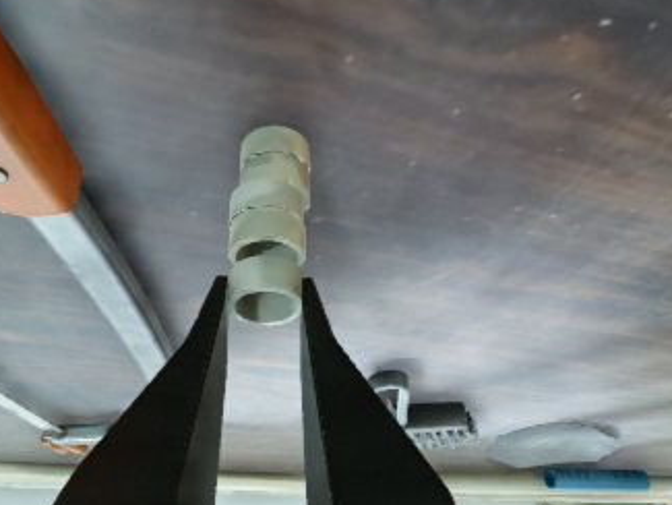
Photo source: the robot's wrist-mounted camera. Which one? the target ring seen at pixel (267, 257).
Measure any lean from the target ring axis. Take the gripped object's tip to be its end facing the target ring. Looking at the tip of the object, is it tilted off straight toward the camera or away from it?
Away

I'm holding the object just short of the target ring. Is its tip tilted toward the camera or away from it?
Away from the camera.

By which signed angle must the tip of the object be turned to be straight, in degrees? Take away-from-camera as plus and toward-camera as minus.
-3°

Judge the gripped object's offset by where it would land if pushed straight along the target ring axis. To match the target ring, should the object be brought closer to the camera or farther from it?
Closer

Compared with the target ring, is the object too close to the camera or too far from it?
Too far
